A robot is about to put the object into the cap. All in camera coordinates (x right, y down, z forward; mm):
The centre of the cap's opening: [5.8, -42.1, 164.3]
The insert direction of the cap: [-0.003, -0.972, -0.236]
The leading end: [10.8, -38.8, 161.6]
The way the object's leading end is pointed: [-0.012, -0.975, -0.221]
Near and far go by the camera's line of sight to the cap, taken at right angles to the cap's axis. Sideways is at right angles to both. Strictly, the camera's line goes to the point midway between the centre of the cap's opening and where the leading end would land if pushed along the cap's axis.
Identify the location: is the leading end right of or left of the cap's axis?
right
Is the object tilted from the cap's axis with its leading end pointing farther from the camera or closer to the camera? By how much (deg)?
farther, 1 deg
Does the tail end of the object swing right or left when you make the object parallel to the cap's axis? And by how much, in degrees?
left, 1 deg
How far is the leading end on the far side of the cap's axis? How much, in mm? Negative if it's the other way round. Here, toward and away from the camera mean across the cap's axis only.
-3.1
